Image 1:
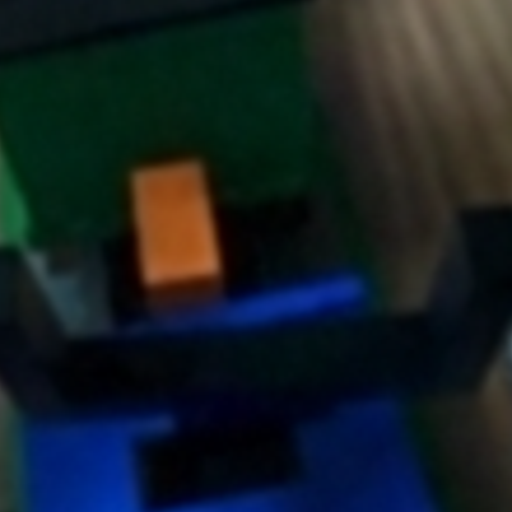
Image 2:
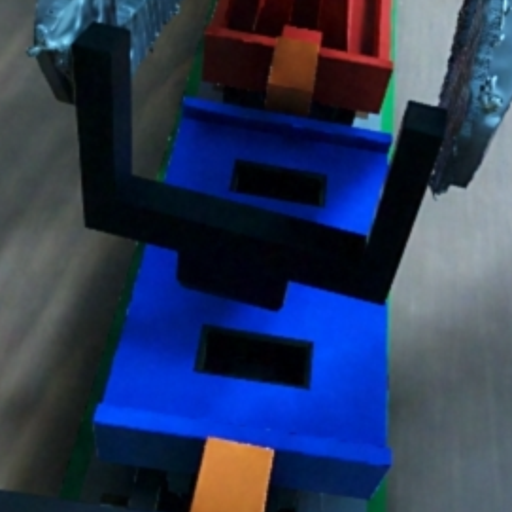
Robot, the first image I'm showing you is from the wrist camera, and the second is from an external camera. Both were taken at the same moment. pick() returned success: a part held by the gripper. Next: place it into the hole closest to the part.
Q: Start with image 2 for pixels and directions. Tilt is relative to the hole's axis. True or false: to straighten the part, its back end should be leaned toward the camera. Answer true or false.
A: true
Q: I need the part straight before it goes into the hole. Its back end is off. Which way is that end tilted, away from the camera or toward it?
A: Away from the camera.
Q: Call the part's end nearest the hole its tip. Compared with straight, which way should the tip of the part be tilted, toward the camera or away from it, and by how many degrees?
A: Away from the camera, 7°
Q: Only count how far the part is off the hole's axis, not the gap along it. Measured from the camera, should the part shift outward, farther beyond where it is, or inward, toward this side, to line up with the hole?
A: Inward
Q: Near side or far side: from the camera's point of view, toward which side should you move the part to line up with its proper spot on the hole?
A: Near side
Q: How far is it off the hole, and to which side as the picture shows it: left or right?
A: 6.4 mm to the left
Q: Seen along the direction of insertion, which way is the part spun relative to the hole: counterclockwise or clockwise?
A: It's spun clockwise.
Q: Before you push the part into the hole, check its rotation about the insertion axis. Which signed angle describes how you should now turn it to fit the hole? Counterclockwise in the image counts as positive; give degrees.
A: +8°
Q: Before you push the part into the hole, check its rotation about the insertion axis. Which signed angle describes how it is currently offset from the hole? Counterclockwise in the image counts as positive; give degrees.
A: -8°
